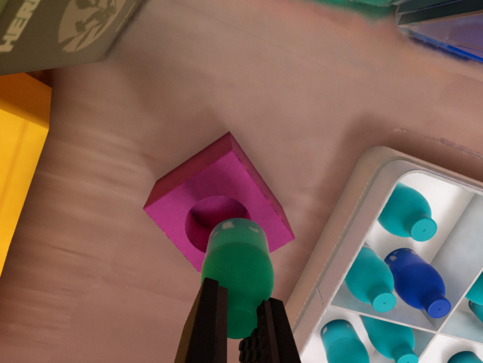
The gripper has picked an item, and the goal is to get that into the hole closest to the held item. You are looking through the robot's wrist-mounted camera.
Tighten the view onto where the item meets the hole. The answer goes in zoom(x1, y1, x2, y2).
zoom(80, 80, 360, 360)
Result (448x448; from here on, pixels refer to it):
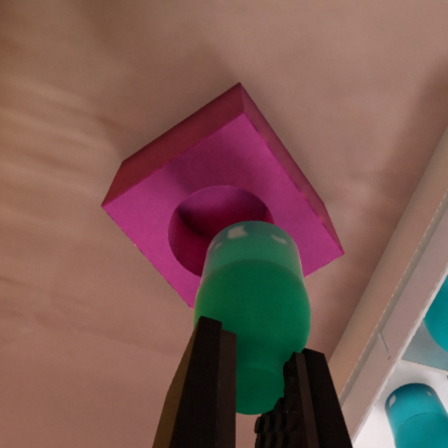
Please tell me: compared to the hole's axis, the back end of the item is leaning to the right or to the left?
Left
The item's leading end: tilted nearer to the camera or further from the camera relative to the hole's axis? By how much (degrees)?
5.0 degrees nearer
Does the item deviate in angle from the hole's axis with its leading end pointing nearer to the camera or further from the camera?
Nearer
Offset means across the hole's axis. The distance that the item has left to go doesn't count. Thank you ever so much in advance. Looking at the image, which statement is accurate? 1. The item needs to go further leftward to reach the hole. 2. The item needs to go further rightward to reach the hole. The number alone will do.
1
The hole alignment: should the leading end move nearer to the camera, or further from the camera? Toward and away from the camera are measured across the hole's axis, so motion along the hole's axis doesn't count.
Further
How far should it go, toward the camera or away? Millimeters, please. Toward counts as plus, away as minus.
-4.6 mm
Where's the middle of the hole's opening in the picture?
(222, 234)
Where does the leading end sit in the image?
(253, 258)
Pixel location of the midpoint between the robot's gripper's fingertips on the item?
(244, 387)
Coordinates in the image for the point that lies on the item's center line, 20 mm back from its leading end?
(252, 313)
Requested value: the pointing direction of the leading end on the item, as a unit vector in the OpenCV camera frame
[0.00, -0.44, 0.90]
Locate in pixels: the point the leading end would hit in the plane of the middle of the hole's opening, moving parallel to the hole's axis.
(248, 219)
